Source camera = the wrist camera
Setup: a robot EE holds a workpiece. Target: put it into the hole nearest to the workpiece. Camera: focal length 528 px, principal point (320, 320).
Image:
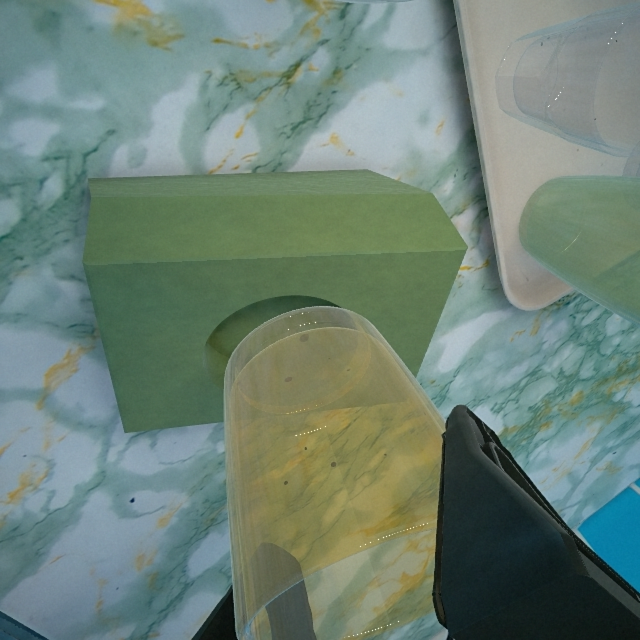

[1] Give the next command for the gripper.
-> Swing the workpiece's tail end 4 degrees to the left, pivoting on its leading end. Shift the workpiece 6.7 mm to the left and 26.6 mm further from the camera. Then slide it straight in.
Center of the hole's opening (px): (282, 353)
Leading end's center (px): (302, 361)
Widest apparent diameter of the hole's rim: 157 px
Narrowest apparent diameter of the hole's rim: 102 px
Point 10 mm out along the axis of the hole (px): (286, 371)
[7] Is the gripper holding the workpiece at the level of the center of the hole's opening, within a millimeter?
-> No
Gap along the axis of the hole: 28.3 mm
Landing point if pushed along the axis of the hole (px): (288, 306)
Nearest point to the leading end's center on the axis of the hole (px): (294, 408)
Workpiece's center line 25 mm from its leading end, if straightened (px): (318, 421)
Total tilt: 4 degrees
